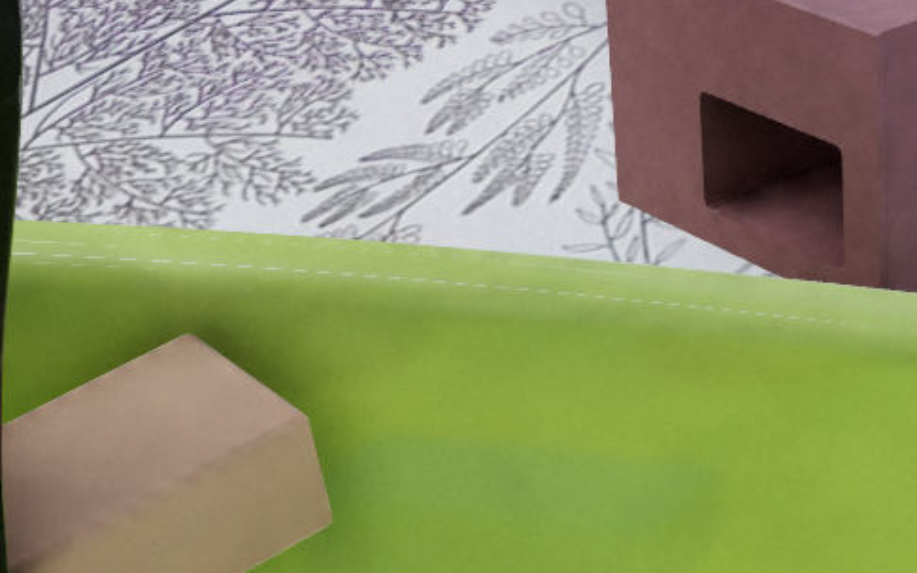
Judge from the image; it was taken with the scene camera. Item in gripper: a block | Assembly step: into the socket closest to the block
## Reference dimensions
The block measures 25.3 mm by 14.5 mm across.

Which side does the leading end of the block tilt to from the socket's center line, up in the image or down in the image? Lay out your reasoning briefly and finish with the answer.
Leading end at (262,424)
20 mm back along its center line: (101,509)
If it were straight, that would be at (96,487)
The difference has a component of 22.3 px down in the image
At about 9.54 px/mm, that's 22.3 / 9.54 = 2.3 mm
Its rear end leans asin(2.3 / 20) = 7° that way, so its leading end points up in the image
Answer: Up
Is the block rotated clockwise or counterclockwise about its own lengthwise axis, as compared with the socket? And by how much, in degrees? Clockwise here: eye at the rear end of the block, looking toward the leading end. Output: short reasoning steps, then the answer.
Across its leading end, its midline runs from (248,369) to (277,477)
Matched to the socket, that would run from (247,368) to (278,478)
So it's rolled about 2° clockwise
Answer: 2 degrees clockwise
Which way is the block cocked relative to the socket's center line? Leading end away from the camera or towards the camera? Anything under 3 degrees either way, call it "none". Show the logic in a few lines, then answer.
If it were straight, the block would be seen about 66° from end-on
It's seen about 71° from end-on
Its rear end leans 71 - 66 = 5° away from the camera, so its leading end points towards the camera
Answer: Towards
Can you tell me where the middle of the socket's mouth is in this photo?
(770,179)
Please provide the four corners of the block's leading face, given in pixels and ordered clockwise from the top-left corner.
(189,327), (311,413), (338,524), (218,433)
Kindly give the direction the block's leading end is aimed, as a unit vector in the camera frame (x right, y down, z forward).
[0.76, -0.42, 0.50]
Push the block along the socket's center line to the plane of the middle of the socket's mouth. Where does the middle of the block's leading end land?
(787,224)
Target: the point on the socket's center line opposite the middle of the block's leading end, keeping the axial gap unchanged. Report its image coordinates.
(243,371)
